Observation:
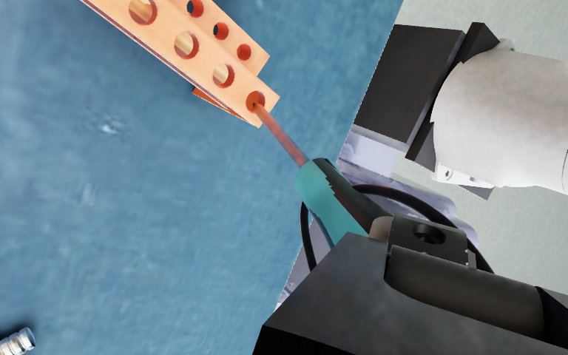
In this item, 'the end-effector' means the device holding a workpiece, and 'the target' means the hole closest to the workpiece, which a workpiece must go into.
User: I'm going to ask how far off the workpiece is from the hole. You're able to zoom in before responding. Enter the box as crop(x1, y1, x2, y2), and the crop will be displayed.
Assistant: crop(190, 60, 290, 160)
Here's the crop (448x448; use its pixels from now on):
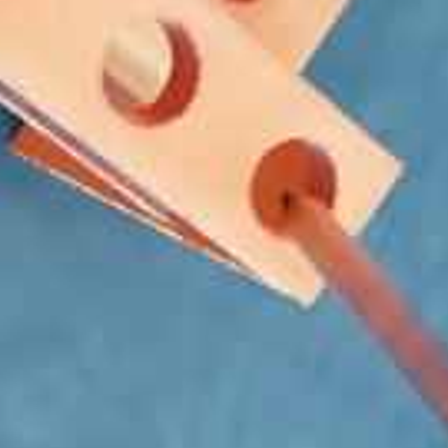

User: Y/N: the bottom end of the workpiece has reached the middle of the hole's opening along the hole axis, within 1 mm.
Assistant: Yes
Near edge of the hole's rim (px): (256,171)
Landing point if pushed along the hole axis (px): (285,197)
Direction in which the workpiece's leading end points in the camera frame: [-0.31, -0.45, 0.84]
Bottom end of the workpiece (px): (288,199)
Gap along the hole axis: 0.8 mm

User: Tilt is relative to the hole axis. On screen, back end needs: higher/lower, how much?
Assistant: Higher, 9.9°

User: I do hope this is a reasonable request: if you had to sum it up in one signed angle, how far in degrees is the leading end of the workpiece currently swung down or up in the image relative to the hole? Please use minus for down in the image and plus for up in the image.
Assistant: +9.9°
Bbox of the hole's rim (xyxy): [252, 139, 337, 237]

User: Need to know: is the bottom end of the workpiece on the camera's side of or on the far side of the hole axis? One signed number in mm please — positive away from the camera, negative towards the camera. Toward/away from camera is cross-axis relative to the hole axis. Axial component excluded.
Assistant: -0.9

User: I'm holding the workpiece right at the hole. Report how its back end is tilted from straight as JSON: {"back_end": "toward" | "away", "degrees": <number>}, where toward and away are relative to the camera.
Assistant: {"back_end": "toward", "degrees": 11.5}

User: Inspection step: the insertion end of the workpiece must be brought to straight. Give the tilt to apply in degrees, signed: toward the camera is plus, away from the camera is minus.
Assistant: 11.5°
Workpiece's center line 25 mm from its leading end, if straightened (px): (394,245)
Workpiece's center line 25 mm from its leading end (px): (343,264)
